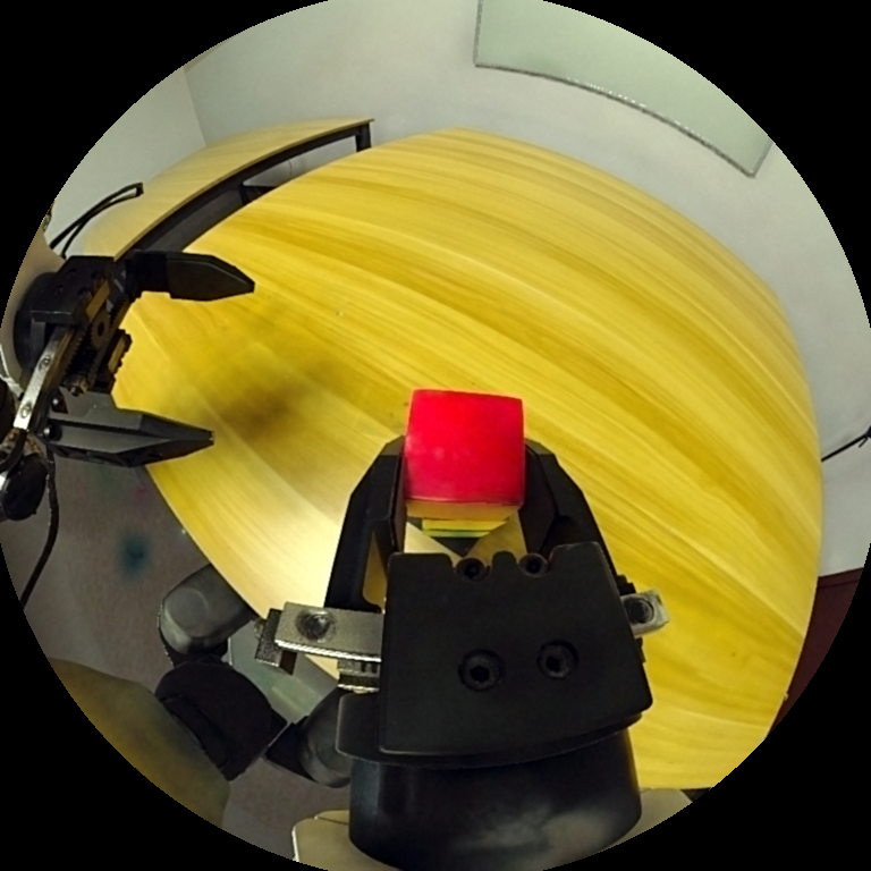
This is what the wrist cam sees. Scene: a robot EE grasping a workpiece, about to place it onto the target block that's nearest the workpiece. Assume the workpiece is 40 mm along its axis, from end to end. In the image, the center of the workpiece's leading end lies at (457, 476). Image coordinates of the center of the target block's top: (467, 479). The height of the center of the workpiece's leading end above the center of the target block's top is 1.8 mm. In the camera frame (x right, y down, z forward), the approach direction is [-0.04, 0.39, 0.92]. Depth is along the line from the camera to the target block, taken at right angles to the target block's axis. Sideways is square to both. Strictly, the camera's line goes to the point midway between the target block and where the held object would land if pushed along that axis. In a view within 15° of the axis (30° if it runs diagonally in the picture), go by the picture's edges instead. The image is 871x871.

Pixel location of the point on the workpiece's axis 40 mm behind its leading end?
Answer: (467, 444)

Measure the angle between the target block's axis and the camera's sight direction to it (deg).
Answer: 17°

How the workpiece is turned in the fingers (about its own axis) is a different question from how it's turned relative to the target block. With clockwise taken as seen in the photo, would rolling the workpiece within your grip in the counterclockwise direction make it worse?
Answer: No

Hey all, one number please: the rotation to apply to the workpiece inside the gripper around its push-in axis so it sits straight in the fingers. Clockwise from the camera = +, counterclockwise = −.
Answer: -5°

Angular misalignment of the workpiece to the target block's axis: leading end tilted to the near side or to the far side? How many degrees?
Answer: Far side, 1°

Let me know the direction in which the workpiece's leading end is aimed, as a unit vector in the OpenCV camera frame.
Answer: [-0.02, 0.38, 0.92]

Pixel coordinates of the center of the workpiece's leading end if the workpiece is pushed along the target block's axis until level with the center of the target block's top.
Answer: (456, 477)

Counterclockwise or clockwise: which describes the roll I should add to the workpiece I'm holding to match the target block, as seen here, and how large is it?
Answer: Counterclockwise, 4°.

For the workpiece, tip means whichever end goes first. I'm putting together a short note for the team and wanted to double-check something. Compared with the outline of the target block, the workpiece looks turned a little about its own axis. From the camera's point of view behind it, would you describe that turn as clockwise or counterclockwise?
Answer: Clockwise

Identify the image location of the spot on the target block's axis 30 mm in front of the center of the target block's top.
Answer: (478, 457)

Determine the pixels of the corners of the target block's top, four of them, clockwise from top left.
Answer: (424, 438), (506, 440), (510, 521), (422, 521)

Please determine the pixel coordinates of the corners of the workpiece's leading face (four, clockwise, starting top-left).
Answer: (417, 431), (501, 439), (499, 523), (407, 516)

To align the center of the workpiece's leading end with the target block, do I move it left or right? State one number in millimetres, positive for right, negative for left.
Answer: 4.6

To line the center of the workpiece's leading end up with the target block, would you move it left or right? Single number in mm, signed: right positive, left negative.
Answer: 4.6

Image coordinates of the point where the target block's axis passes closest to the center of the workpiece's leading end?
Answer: (467, 478)
